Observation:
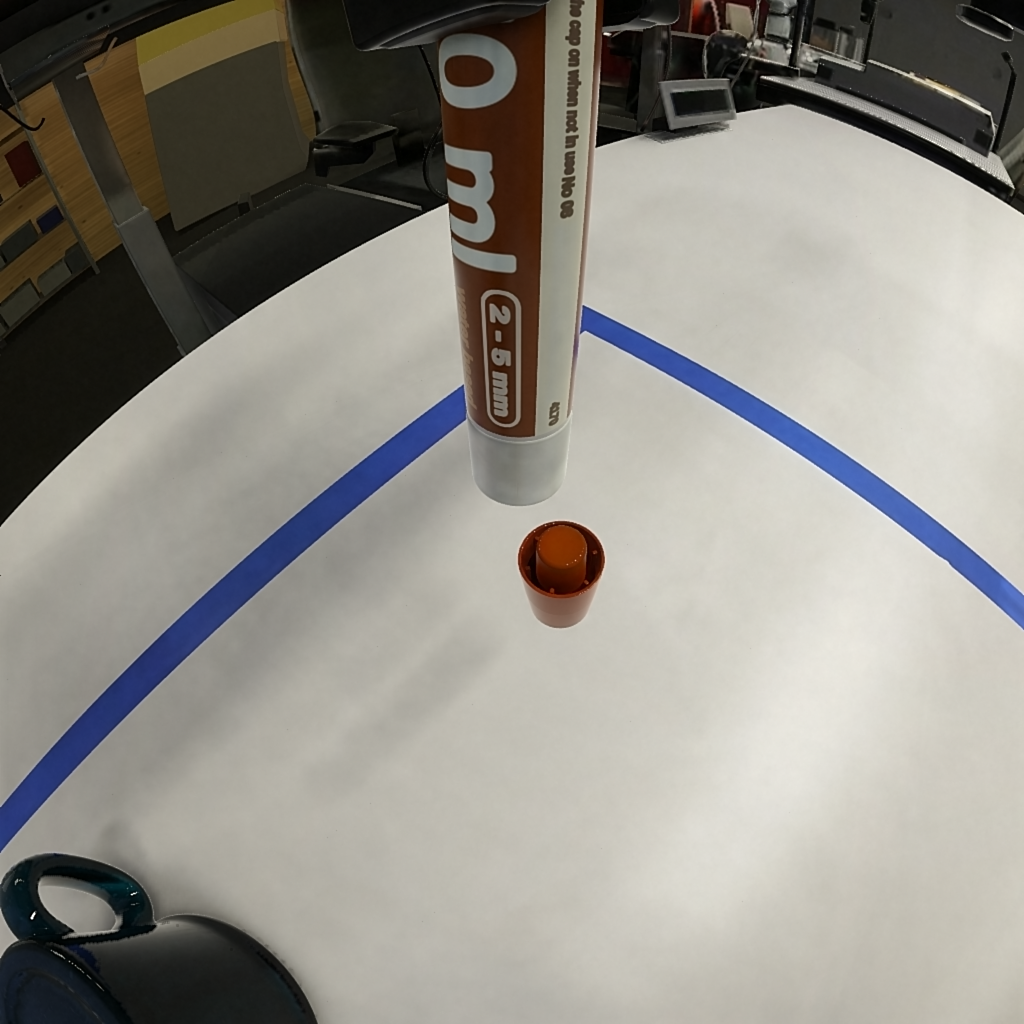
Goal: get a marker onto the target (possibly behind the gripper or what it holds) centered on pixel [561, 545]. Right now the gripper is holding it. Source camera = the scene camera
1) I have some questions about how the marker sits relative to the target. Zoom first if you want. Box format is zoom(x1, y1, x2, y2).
zoom(280, 280, 630, 630)
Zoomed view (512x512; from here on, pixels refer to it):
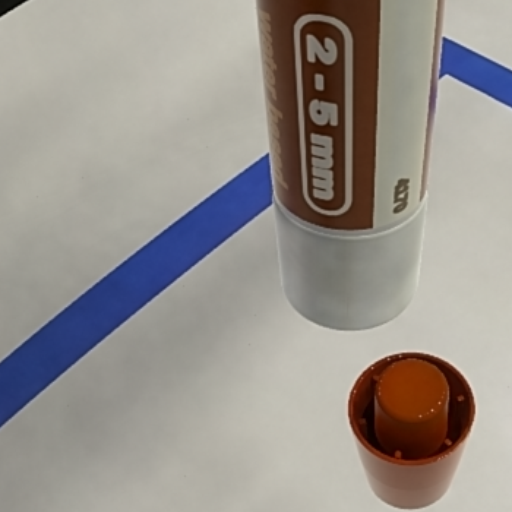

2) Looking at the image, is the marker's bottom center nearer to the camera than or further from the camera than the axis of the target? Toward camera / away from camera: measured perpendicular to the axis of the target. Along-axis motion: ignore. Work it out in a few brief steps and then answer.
Bottom at (349,277), target at (412,387)
Gap along the axis ≈ 13.0 mm
Pushed straight on, it lands at (355,333)
Its miss has a component of 56.9 px further from the camera
Scale that way ≈ 6.15 px/mm
Offset = 56.9 / 6.15 = 9.3 mm
Answer: Further

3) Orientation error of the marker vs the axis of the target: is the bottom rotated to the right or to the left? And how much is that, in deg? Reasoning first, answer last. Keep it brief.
Bottom at (349,277)
30 mm back along its center line: (350,81)
If it were straight, that would be at (330,89)
The difference has a component of 19.9 px to the right
At about 10.19 px/mm, that's 19.9 / 10.19 = 2.0 mm
Its tail end leans asin(2.0 / 30) = 4° that way, so its bottom points to the left
Answer: Left, 4°

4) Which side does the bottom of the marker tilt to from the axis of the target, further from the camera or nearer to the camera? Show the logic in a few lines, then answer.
Bottom at (349,277)
30 mm back along its center line: (350,81)
If it were straight, that would be at (330,89)
The difference has a component of 8.4 px further from the camera
At about 6.05 px/mm, that's 8.4 / 6.05 = 1.4 mm
Its tail end leans asin(1.4 / 30) = 3° that way, so its bottom points nearer to the camera
Answer: Nearer

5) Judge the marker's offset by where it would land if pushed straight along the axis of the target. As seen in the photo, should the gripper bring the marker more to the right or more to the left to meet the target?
It should bring it more to the right.

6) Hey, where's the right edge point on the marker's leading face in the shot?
(418,276)

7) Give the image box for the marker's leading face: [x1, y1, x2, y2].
[281, 228, 418, 332]

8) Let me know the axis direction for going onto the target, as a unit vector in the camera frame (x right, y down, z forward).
[0.07, 0.55, 0.83]

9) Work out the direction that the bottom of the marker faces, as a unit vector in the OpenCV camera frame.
[0.01, 0.59, 0.81]
